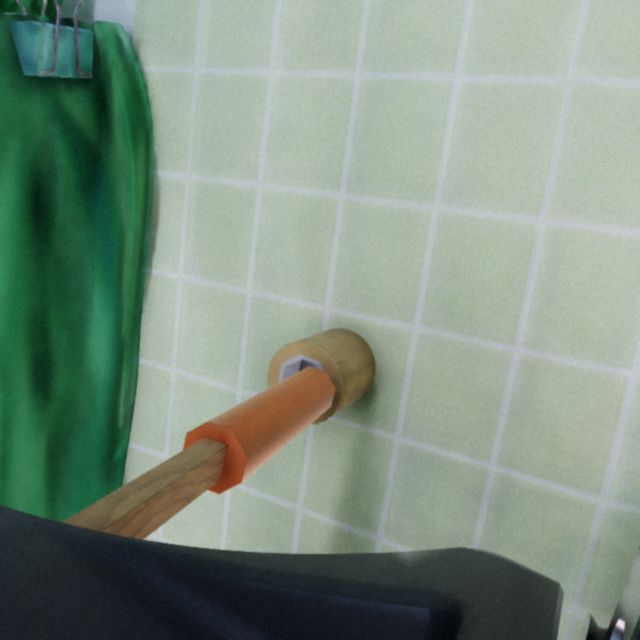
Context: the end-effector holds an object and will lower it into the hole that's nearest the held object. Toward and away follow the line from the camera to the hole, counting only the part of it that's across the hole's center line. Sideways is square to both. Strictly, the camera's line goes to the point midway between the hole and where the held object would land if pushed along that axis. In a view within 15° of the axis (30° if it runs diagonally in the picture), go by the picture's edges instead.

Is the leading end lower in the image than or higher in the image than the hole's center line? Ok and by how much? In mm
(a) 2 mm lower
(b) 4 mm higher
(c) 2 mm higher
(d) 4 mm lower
d
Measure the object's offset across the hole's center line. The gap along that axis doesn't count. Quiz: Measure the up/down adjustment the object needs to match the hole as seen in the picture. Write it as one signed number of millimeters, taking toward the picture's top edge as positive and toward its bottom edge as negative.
+4 mm
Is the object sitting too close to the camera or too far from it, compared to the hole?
Too close
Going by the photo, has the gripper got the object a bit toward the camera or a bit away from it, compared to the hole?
A bit toward the camera, 8 mm.
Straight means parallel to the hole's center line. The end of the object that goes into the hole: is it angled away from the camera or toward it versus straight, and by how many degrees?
Away from the camera, 8.9°
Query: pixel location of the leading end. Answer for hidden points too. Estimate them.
(312, 390)
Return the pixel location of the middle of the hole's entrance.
(303, 383)
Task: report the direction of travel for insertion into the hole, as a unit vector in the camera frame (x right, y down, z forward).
[0.44, -0.13, 0.89]
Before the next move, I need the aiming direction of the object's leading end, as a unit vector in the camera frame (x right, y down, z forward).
[0.30, -0.09, 0.95]
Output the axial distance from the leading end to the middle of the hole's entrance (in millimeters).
9
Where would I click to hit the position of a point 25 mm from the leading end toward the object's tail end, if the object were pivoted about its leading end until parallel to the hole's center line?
(276, 409)
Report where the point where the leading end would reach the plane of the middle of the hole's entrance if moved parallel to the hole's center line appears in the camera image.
(323, 384)
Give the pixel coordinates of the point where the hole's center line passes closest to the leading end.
(291, 389)
